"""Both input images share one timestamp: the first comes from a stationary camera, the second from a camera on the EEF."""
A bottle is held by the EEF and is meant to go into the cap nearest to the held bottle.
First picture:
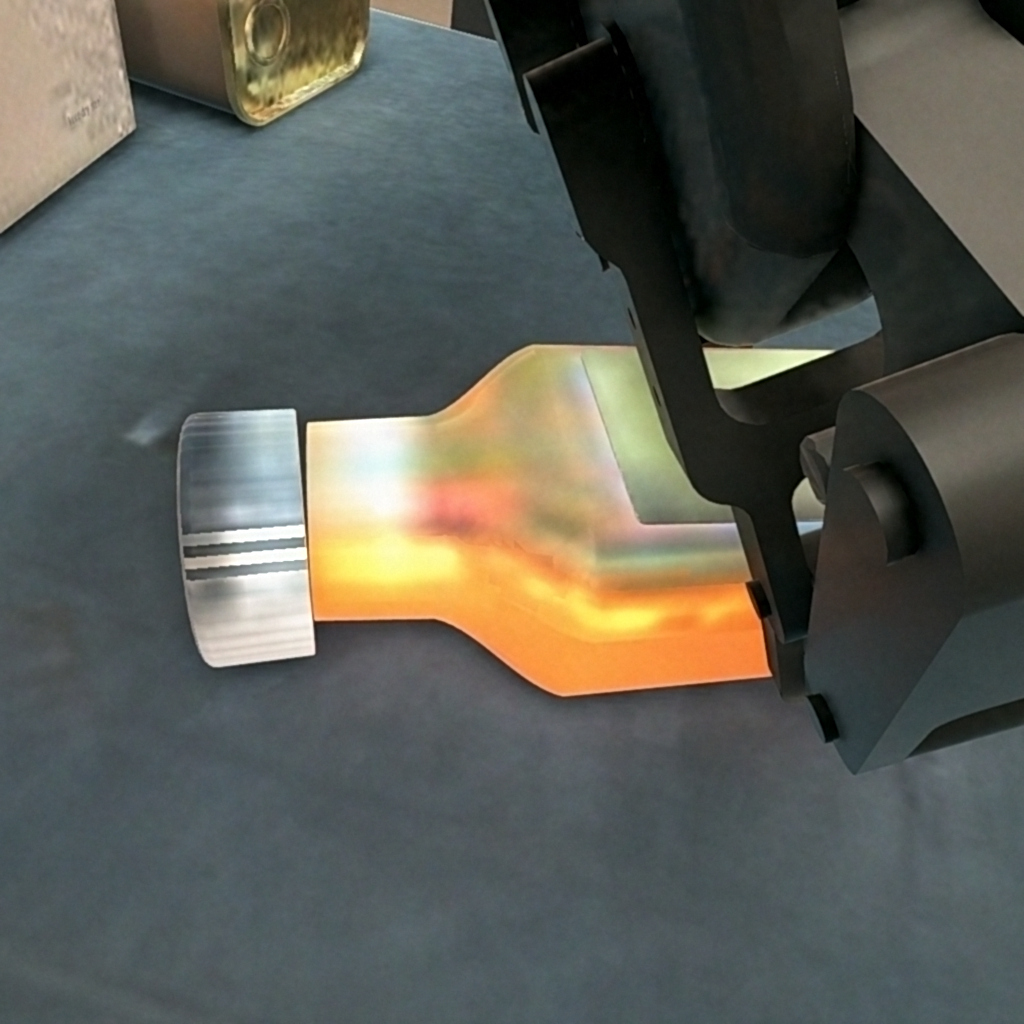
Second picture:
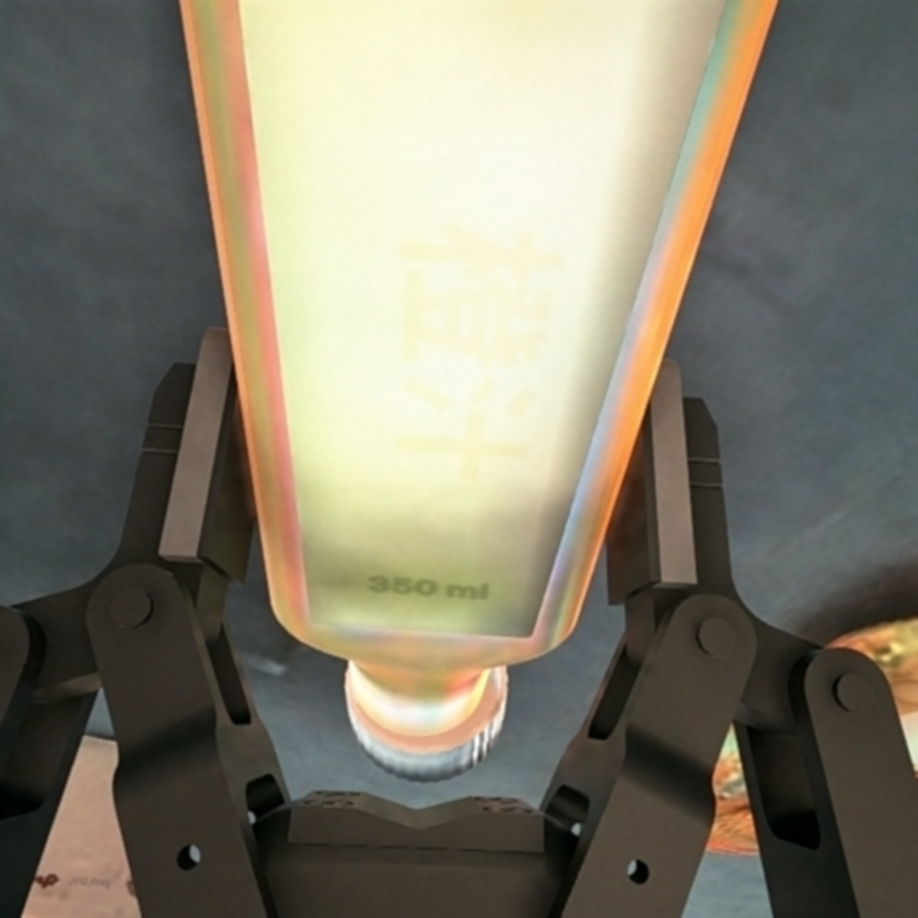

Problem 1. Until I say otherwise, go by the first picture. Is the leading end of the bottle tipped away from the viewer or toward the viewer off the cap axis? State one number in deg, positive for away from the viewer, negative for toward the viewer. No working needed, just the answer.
2

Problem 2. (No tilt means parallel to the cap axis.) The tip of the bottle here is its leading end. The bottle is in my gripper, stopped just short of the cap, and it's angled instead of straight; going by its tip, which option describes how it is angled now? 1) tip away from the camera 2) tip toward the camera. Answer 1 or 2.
1

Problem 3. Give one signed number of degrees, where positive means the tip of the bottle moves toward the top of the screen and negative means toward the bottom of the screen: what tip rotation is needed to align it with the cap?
-3

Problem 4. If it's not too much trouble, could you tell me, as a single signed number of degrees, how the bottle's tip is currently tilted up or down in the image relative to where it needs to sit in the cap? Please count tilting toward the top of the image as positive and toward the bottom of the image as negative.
+3°

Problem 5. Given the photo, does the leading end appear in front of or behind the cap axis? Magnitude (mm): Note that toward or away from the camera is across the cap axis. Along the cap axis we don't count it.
1.0 mm behind
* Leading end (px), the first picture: (311, 521)
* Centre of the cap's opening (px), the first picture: (304, 531)
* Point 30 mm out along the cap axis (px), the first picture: (480, 516)
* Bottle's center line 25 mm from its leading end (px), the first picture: (458, 516)
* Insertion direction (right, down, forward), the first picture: [-0.96, 0.08, -0.27]
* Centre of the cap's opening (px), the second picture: (426, 674)
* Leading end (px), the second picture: (419, 672)
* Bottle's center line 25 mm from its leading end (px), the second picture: (424, 611)
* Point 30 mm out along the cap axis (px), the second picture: (425, 599)
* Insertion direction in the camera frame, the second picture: [-0.02, 0.76, 0.65]
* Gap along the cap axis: 1.2 mm
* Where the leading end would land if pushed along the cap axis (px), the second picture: (419, 675)
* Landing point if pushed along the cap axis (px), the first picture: (304, 522)

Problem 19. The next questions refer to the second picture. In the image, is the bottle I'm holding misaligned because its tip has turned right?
No

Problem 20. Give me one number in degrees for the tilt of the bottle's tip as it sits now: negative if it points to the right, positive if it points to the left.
+3°
